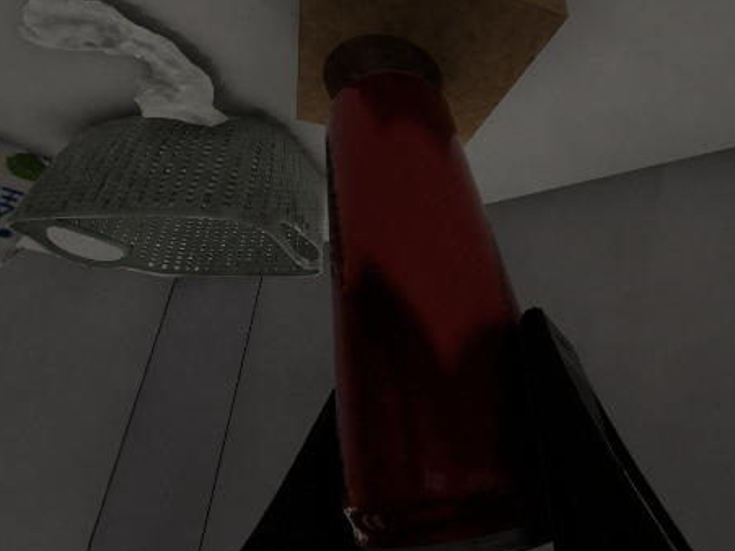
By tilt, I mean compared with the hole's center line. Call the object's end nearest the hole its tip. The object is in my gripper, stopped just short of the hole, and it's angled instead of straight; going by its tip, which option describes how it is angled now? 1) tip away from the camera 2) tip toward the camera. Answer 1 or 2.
1

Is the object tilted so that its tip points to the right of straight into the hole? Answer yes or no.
no

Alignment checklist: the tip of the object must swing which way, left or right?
right

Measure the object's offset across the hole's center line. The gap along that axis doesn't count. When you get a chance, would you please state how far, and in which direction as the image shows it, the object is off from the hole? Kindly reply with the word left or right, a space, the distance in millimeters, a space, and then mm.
right 3.0 mm
